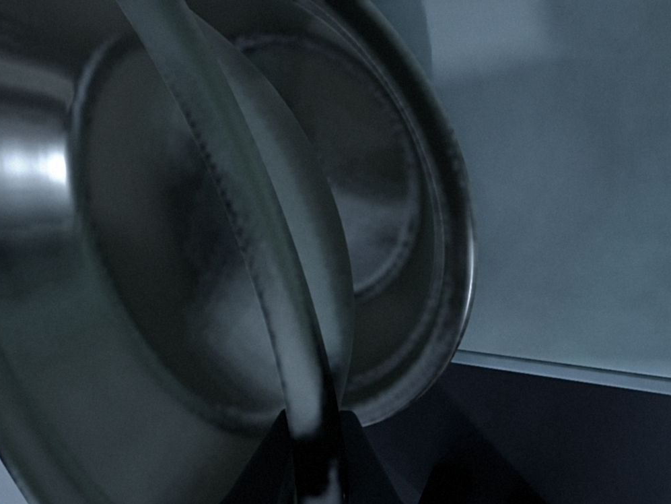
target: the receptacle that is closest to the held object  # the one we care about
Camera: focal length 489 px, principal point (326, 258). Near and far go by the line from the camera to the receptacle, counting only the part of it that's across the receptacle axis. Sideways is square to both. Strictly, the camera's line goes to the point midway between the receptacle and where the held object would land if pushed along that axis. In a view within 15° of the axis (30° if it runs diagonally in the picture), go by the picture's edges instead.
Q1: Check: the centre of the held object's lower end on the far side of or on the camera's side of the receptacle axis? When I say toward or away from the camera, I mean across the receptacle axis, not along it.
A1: Camera's side

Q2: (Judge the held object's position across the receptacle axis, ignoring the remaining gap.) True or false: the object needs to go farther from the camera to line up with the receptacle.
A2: True

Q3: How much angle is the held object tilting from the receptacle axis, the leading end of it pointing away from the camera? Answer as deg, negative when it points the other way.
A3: -4

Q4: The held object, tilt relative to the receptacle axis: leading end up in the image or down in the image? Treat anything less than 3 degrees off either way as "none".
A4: Down

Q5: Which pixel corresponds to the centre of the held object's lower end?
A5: (192, 248)

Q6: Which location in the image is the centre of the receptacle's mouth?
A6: (213, 228)

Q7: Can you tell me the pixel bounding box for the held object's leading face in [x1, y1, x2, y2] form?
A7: [86, 38, 348, 422]

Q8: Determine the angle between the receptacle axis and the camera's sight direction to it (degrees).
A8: 49 degrees

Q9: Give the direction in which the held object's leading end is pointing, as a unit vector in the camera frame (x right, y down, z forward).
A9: [0.61, -0.31, 0.73]

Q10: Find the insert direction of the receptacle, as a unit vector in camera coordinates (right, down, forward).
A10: [0.48, -0.44, 0.76]

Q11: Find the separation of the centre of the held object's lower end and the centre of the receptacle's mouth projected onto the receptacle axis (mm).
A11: 35.3 mm

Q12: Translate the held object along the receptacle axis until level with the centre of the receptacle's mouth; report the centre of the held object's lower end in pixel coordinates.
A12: (245, 216)

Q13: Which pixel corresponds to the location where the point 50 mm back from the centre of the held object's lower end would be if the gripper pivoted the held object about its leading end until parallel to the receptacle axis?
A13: (86, 314)

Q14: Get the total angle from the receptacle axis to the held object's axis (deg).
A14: 11 degrees
